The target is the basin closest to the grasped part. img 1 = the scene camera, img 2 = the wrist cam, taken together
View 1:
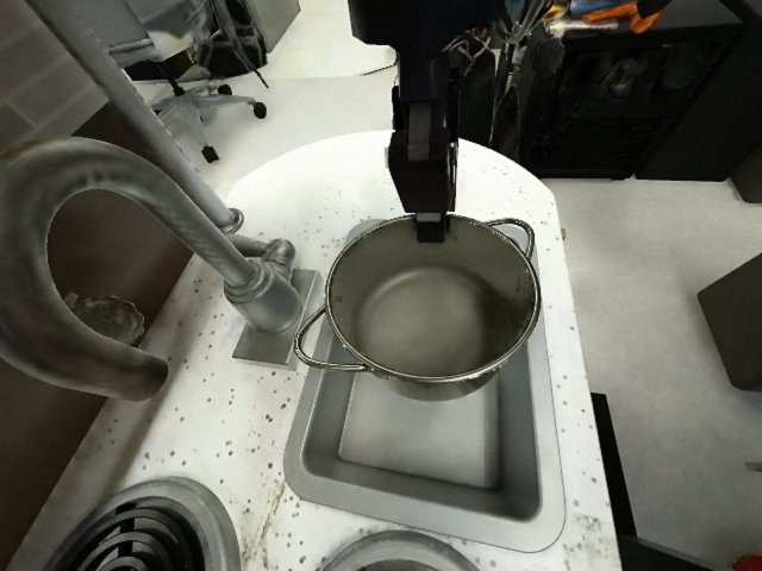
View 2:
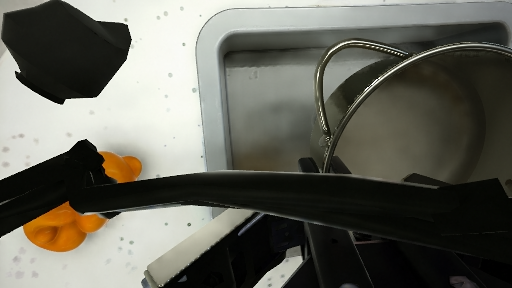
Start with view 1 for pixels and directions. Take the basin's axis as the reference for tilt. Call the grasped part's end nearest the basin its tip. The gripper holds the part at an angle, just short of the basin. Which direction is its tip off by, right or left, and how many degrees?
Right, 2 degrees
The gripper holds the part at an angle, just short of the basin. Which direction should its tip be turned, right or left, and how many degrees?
Left, 2 degrees
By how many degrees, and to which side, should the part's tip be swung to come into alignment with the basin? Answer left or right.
2 degrees, left
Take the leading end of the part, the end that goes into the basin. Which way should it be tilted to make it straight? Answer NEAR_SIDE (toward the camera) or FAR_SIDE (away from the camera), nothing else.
FAR_SIDE
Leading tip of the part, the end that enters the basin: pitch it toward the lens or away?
Away
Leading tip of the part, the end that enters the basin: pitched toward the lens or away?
Toward the lens
